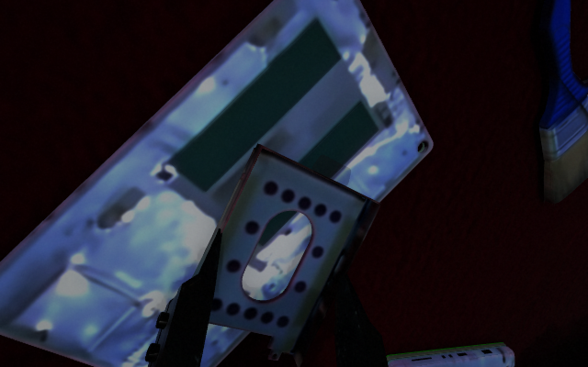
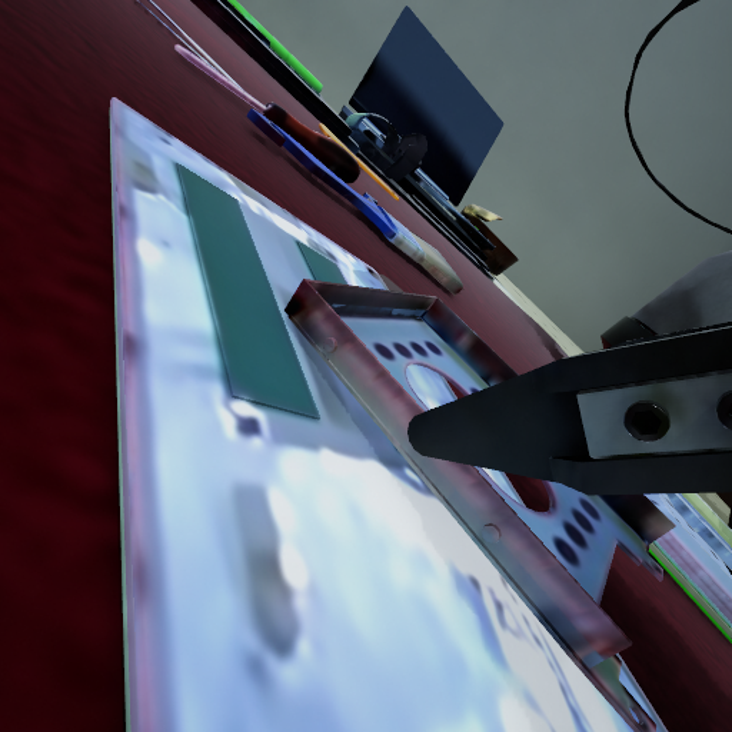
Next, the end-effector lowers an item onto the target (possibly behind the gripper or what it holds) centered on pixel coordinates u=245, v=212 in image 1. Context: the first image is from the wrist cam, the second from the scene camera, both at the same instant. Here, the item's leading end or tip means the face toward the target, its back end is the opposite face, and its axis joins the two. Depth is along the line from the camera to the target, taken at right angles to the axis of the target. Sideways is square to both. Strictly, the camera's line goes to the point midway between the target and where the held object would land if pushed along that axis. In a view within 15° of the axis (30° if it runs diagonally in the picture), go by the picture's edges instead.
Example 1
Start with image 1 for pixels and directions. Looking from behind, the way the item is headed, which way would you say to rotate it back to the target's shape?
Clockwise.
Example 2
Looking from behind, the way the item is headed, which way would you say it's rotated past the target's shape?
Counterclockwise.
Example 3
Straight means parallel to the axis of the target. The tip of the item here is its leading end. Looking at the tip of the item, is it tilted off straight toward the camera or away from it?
Away
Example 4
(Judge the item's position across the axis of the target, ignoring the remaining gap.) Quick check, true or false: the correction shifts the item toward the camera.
True
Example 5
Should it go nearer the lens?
Yes
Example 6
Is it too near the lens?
No
